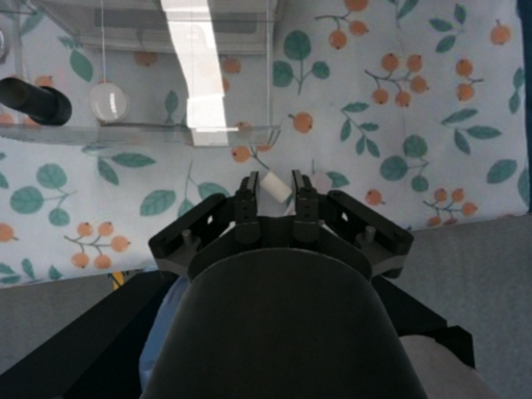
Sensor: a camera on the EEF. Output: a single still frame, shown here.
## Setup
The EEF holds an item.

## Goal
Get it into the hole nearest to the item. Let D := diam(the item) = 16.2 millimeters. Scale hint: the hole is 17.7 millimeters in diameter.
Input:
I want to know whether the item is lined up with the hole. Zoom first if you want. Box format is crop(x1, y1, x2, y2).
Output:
crop(230, 120, 340, 230)
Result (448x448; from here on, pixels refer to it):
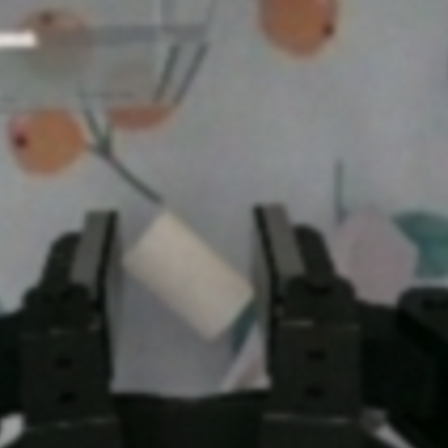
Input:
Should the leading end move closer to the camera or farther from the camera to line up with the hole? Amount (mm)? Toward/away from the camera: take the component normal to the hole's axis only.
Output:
Unclear from this view: somewhere between 20 mm closer and 1 mm closer. A closer look or another angle would help.
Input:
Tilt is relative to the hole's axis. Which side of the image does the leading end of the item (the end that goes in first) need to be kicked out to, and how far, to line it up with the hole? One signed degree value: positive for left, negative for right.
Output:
3.4°
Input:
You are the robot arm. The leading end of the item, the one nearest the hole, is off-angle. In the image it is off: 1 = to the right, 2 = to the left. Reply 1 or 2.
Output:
1
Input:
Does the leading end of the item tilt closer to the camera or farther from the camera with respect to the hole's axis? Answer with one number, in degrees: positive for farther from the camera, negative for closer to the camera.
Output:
1.3
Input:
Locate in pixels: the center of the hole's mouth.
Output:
[259, 367]
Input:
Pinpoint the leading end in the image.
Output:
[232, 314]
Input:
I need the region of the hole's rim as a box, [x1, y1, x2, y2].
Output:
[230, 338, 288, 396]
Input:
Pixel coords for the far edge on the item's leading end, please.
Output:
[227, 311]
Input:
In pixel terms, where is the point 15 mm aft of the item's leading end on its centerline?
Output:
[182, 270]
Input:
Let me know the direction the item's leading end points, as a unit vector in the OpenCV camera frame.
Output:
[0.75, 0.66, 0.10]
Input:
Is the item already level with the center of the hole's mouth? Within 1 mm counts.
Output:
no
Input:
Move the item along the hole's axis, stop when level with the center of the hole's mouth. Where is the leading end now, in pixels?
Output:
[267, 350]
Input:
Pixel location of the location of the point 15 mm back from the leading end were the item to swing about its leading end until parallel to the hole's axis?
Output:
[185, 268]
